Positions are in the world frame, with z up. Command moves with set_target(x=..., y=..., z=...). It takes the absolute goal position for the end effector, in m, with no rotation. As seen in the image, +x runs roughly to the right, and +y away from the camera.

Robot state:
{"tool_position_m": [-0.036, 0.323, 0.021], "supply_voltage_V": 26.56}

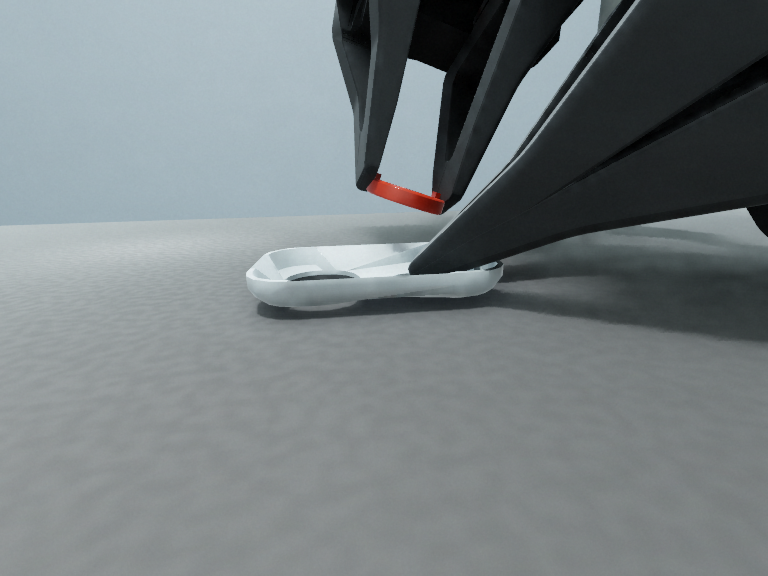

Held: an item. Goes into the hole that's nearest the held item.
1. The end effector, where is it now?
[-0.036, 0.323, 0.021]
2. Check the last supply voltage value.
26.56 V
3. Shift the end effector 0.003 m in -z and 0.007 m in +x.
set_target(x=-0.029, y=0.323, z=0.018)
